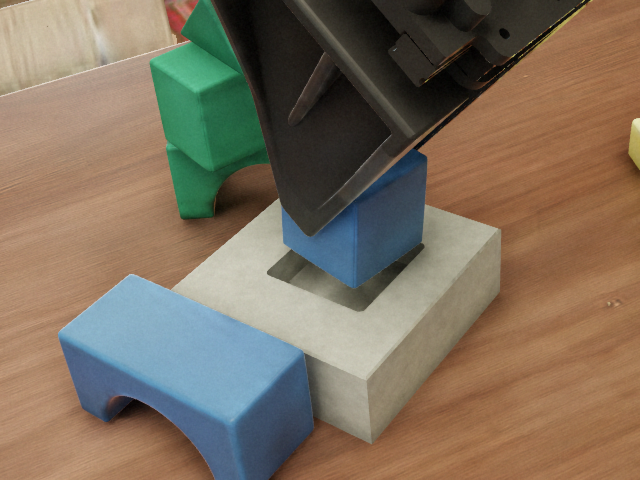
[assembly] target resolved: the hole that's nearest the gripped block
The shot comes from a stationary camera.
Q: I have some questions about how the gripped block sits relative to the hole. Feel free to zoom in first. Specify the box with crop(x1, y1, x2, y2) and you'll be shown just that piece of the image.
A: crop(240, 90, 540, 390)
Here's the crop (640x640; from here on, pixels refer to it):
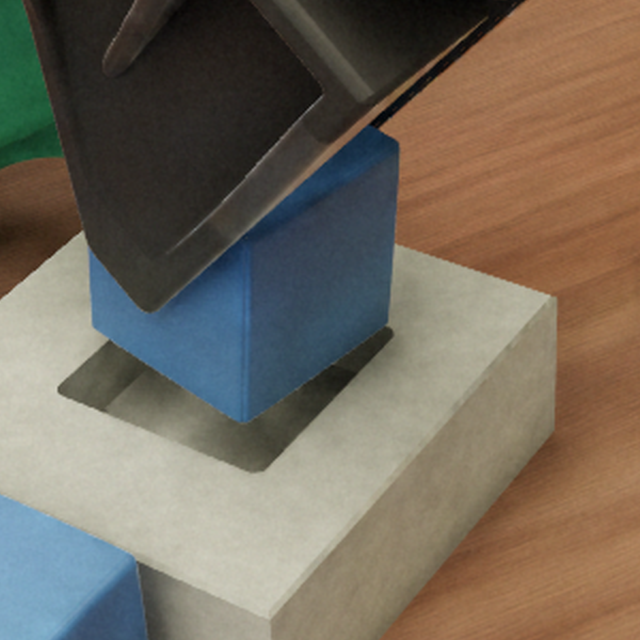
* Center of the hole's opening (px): (226, 361)
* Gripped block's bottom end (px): (239, 326)
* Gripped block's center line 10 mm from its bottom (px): (240, 266)
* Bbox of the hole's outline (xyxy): [51, 259, 399, 476]
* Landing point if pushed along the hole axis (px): (241, 344)
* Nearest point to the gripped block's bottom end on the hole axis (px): (224, 343)
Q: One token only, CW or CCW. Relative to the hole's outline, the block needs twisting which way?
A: CCW
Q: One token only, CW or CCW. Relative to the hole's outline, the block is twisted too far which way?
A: CW
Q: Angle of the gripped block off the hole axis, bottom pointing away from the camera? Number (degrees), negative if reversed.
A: 2
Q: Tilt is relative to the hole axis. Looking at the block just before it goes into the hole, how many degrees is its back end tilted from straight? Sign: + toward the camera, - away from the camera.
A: +2°
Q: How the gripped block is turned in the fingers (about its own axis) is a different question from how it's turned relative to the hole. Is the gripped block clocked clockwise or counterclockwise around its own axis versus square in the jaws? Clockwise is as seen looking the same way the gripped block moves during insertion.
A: Clockwise
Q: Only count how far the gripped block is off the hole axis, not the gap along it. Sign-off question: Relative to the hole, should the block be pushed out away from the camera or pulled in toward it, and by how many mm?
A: In toward the camera, 3.3 mm
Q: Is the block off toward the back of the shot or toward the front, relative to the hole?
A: Toward the back
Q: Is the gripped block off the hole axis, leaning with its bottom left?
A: Yes
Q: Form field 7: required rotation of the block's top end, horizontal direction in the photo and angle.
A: Left, 5°
